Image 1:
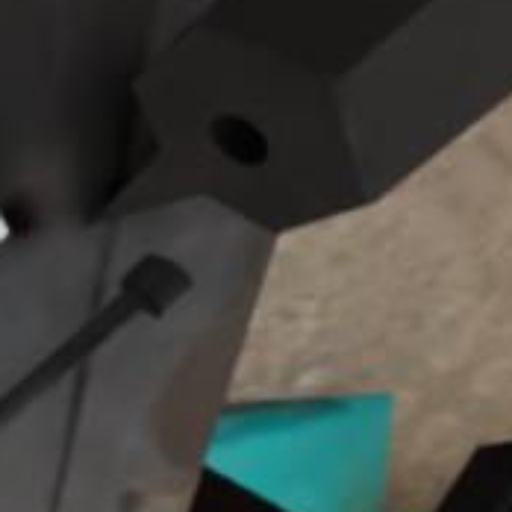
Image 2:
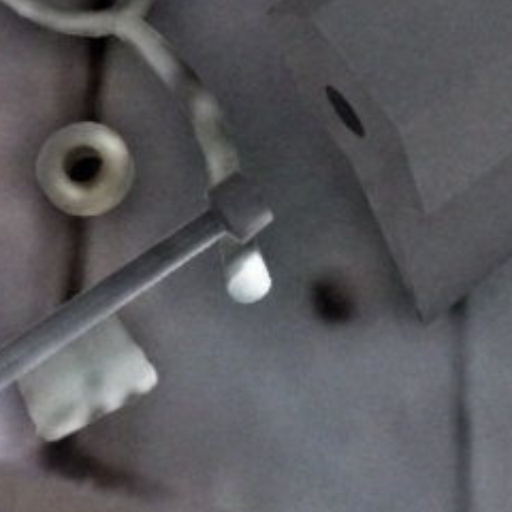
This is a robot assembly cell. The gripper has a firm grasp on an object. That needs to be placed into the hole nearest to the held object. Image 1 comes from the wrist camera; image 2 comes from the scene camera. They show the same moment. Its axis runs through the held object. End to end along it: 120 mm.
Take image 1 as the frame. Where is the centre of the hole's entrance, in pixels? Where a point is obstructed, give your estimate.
(237, 140)
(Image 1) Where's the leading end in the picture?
(169, 270)
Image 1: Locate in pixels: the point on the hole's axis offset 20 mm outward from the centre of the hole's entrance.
(100, 262)
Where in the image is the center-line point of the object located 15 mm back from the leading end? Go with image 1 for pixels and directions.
(72, 355)
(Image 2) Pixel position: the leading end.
(254, 194)
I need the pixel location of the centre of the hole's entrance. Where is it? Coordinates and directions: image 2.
(344, 111)
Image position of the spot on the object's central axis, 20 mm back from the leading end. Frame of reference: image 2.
(103, 299)
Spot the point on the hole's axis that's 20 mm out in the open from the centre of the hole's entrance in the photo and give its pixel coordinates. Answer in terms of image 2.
(213, 202)
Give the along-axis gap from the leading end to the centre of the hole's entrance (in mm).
16 mm
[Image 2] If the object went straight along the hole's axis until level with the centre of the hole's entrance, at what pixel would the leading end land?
(365, 116)
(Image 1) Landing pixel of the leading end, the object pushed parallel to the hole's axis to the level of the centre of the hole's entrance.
(292, 165)
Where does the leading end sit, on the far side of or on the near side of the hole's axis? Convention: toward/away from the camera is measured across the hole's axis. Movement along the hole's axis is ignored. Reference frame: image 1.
Near side
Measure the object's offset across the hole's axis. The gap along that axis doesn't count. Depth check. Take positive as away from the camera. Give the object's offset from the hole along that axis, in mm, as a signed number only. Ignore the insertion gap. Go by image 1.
-3
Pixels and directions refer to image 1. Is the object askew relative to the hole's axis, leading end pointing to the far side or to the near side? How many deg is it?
Far side, 1°
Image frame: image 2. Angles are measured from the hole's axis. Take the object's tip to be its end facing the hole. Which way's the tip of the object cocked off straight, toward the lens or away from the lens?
Away
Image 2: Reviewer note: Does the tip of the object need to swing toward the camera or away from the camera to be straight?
The tip needs to swing 2° toward the camera.
